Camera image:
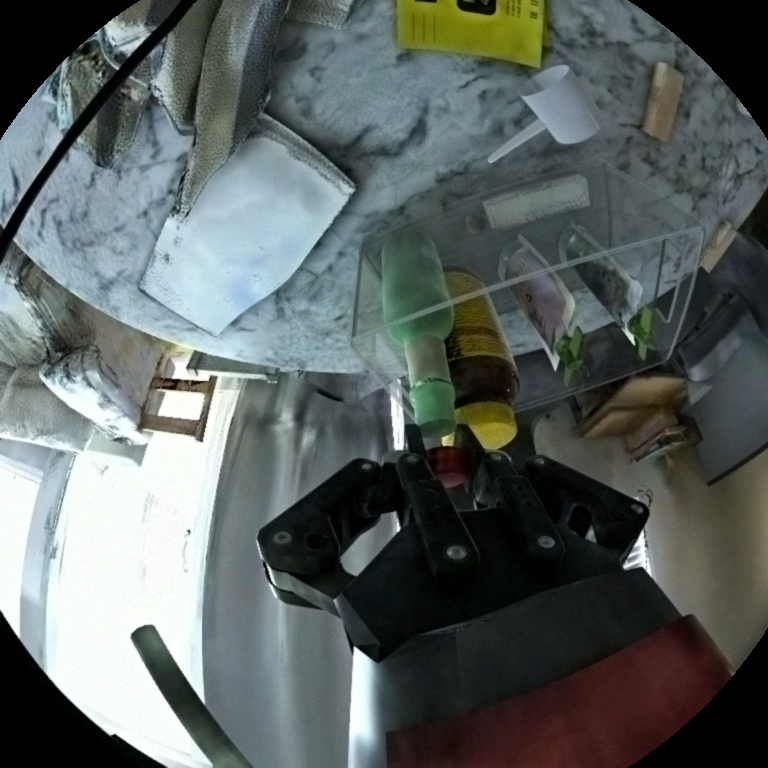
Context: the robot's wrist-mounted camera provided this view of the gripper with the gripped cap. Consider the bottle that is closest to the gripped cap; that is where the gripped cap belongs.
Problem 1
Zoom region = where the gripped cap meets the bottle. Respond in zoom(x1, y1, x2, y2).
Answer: zoom(390, 390, 500, 500)
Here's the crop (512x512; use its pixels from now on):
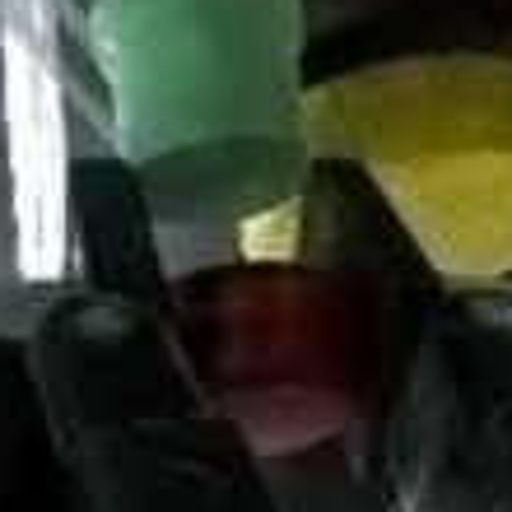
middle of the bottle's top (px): (219, 184)
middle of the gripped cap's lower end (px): (234, 311)
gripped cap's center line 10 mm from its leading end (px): (244, 396)
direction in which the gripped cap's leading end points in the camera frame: [-0.02, -0.78, 0.63]
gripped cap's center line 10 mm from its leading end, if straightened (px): (244, 398)
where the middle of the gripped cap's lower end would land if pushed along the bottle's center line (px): (217, 176)

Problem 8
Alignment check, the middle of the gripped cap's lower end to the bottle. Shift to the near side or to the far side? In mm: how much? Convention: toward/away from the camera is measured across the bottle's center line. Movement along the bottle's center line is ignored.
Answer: far side, 2.1 mm

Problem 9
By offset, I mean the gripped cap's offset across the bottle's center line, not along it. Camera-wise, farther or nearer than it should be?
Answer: Nearer
